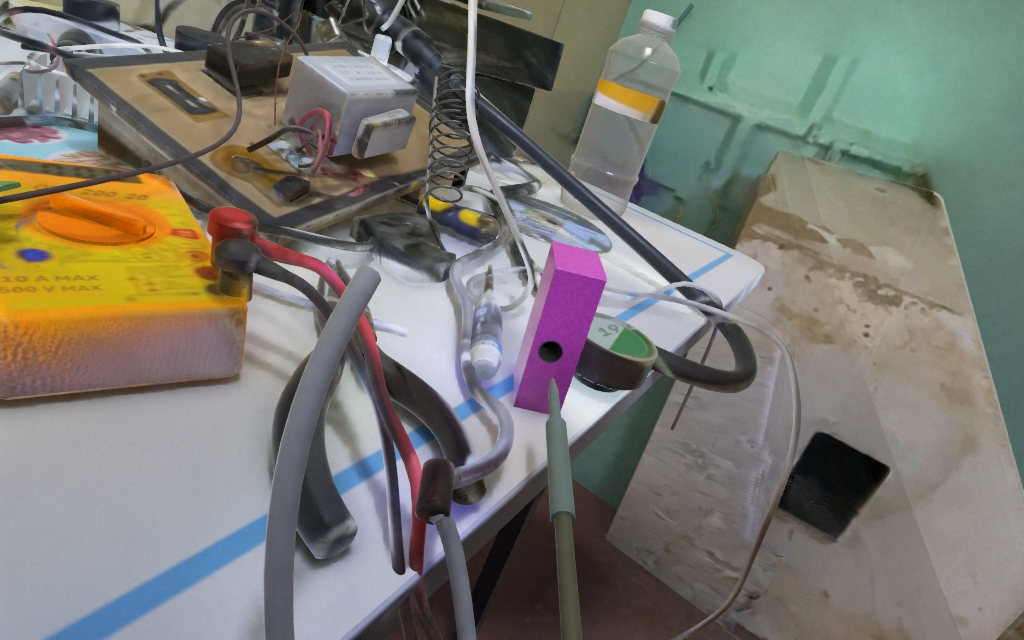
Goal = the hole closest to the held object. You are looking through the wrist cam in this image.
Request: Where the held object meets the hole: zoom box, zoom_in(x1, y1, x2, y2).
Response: zoom_in(460, 320, 590, 450)
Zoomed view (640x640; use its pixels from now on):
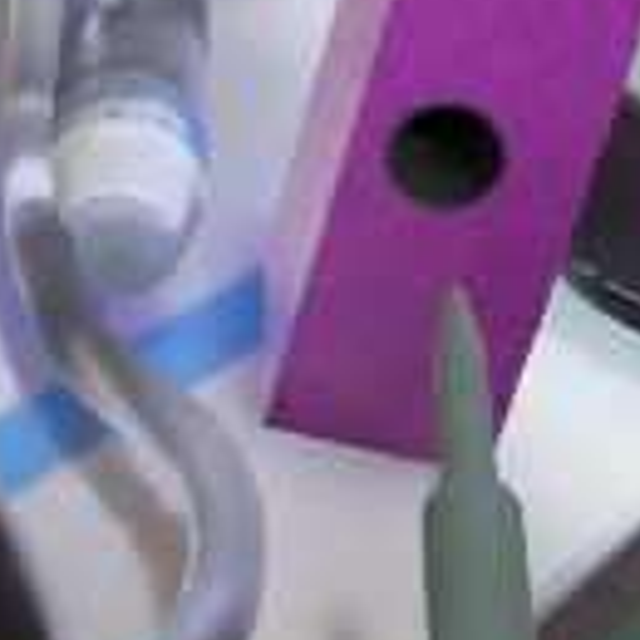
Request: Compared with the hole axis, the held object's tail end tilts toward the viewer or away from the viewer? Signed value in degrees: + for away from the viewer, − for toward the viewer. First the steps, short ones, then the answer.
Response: If it were straight, the held object would be seen about 32° from end-on
It's seen about 36° from end-on
Its tail end leans 36 - 32 = 4° away from the viewer, so its leading end points toward the viewer
Answer: 4
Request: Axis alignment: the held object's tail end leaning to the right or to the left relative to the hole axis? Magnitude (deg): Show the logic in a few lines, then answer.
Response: Leading end at (455, 292)
30 mm back along its center line: (473, 542)
If it were straight, that would be at (475, 518)
The difference has a component of 3.4 px to the left
At about 14.17 px/mm, that's 3.4 / 14.17 = 0.2 mm
Its tail end leans asin(0.2 / 30) = 0° that way
Answer: 0°
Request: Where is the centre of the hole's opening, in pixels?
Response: (445, 156)
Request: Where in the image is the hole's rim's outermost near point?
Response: (441, 107)
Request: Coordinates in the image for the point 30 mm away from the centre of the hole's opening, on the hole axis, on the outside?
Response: (463, 345)
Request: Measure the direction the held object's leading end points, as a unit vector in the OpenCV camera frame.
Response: [0.02, -0.50, 0.87]
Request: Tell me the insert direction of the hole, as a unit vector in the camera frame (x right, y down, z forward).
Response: [0.02, -0.44, 0.90]
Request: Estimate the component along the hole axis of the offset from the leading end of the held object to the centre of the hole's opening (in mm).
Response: 22.2
